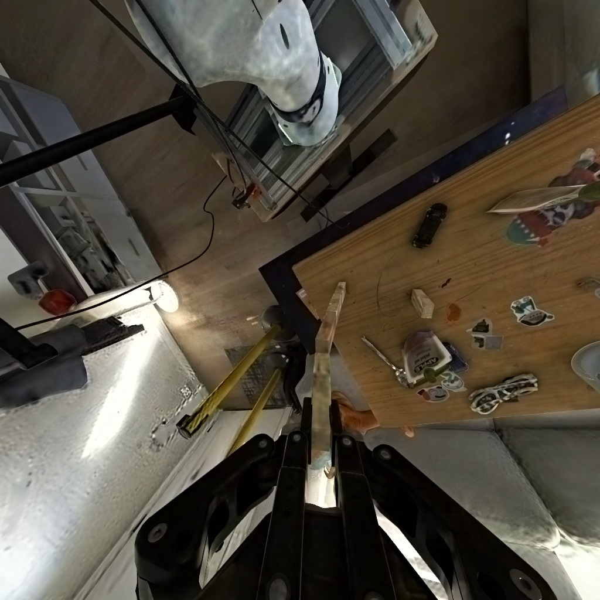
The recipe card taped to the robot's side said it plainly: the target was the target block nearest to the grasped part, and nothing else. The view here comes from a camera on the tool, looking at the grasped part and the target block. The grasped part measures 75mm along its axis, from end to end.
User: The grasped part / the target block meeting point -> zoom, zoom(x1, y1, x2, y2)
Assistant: zoom(200, 290, 370, 460)
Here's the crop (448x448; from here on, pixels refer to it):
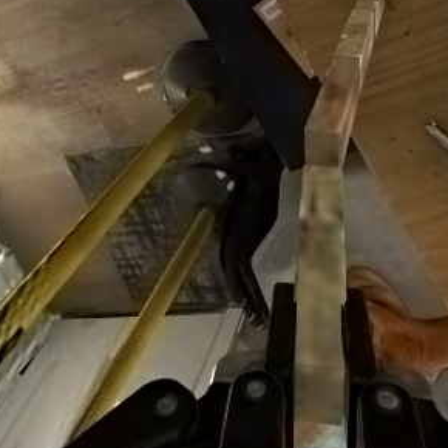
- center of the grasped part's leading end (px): (320, 190)
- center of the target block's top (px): (321, 155)
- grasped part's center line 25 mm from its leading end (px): (320, 241)
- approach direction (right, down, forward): [0.29, -0.36, 0.89]
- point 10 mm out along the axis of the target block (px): (317, 170)
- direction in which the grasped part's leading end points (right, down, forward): [0.11, -0.41, 0.91]
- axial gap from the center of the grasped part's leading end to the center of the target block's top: 19.1 mm
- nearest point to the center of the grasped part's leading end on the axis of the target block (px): (312, 184)
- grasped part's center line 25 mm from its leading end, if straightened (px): (307, 237)
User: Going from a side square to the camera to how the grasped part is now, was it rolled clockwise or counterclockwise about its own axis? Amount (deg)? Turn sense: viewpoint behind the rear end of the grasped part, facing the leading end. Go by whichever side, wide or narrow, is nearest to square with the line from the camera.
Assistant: 2 deg clockwise
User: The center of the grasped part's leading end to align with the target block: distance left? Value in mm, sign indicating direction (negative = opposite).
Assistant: 3.8
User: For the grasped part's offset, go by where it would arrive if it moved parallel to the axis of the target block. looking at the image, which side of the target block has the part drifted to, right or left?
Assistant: right
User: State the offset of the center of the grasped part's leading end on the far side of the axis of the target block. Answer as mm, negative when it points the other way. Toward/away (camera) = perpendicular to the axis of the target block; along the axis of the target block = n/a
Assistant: 1.6
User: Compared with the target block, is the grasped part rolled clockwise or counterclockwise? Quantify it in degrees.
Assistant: 3 deg clockwise
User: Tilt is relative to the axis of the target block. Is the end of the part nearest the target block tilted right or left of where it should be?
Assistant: left
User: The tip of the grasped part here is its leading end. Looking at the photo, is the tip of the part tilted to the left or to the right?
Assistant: To the left.
